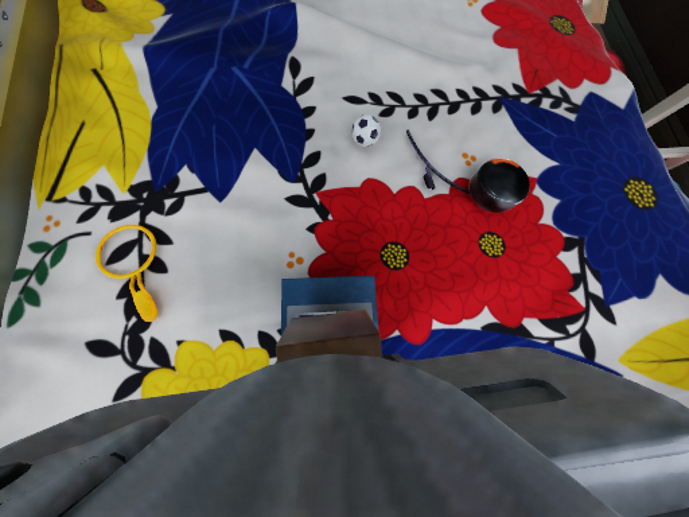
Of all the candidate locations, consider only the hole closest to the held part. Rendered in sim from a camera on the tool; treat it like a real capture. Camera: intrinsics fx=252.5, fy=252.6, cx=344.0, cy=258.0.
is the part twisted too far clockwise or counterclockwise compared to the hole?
counterclockwise
